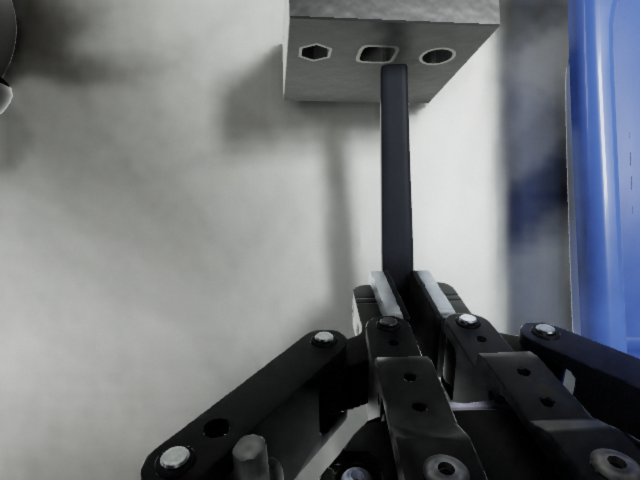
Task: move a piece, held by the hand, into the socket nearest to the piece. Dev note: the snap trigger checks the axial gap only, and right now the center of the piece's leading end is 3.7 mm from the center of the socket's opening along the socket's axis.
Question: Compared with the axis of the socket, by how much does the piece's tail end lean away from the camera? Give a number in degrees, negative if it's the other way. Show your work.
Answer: If it were straight, the piece would be seen about 65° from end-on
It's seen about 70° from end-on
Its tail end leans 70 - 65 = 5° farther from the camera, so its leading end points closer to the camera
So: 5
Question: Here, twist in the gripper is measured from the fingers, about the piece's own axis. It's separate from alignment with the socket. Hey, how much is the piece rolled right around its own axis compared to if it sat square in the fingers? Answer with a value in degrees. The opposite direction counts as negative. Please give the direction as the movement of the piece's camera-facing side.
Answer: -4
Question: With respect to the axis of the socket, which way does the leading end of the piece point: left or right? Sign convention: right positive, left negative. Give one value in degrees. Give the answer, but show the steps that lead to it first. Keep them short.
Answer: Leading end at (393, 67)
50 mm back along its center line: (396, 202)
If it were straight, that would be at (397, 201)
The difference has a component of 1.6 px left
At about 2.76 px/mm, that's 1.6 / 2.76 = 0.6 mm
Its tail end leans asin(0.6 / 50) = 1° that way, so its leading end points right
So: 1
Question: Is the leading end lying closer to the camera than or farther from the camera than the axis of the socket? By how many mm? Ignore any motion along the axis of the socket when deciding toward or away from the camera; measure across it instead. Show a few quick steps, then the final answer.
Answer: Leading end at (393, 67), socket at (377, 54)
Gap along the axis ≈ 3.7 mm
Pushed straight in, it lands at (393, 58)
Its miss has a component of 5.0 px farther from the camera
Scale that way ≈ 1.28 px/mm
Offset = 5.0 / 1.28 = 3.9 mm
So: farther, 3.9 mm
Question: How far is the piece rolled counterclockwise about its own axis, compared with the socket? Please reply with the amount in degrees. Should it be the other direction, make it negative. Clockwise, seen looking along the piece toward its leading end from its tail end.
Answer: 9
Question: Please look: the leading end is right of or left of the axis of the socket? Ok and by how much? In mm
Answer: right, 5.7 mm
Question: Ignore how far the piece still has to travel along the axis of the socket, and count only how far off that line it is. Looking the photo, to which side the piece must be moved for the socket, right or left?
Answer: Left
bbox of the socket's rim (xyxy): [358, 46, 397, 62]
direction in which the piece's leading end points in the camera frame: [-0.02, -1.00, -0.01]
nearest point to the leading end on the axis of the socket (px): (377, 64)
